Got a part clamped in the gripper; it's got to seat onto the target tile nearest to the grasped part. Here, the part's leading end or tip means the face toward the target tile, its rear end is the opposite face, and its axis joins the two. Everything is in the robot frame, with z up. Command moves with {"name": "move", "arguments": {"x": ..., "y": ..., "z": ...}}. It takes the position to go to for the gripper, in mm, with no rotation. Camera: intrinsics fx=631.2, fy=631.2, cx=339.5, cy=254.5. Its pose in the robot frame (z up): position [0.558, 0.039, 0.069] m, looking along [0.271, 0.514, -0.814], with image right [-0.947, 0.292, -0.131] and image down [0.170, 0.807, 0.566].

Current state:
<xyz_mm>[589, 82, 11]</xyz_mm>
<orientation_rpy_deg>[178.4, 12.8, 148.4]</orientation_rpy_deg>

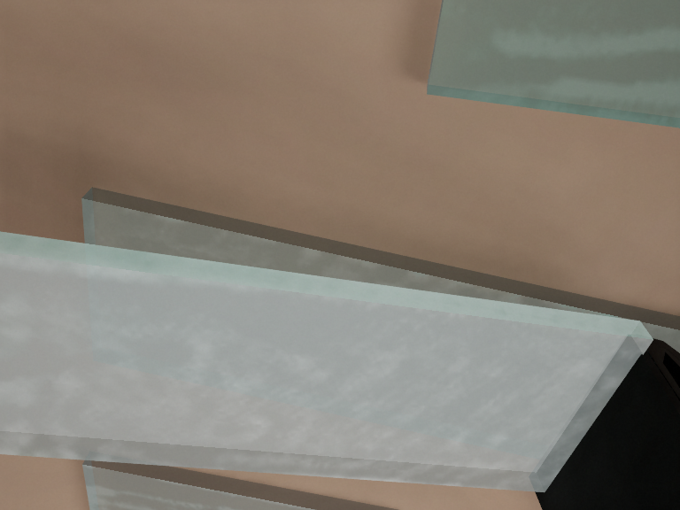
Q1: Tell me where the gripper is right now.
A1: [589, 82, 11]

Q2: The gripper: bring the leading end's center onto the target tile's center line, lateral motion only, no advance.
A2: {"name": "move", "arguments": {"x": 577, "y": 95, "z": 11}}
